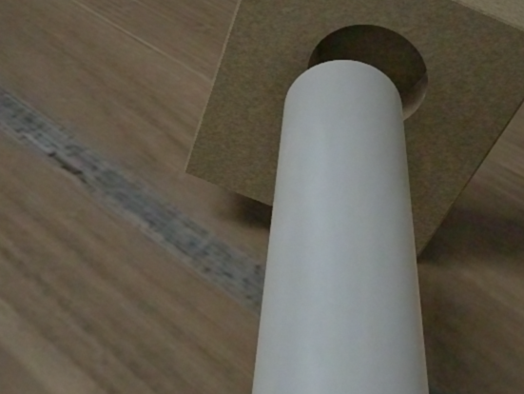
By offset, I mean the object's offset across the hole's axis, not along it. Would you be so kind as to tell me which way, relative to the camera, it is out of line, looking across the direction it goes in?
Away from the camera
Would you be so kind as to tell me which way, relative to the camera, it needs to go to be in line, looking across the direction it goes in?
Toward the camera
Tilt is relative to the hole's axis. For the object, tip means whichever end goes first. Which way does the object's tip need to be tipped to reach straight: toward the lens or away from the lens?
Toward the lens, by 3°.
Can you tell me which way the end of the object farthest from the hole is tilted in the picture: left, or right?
Right
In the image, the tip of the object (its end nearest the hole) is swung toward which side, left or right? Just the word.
left
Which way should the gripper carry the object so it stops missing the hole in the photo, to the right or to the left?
It should carry it to the right.
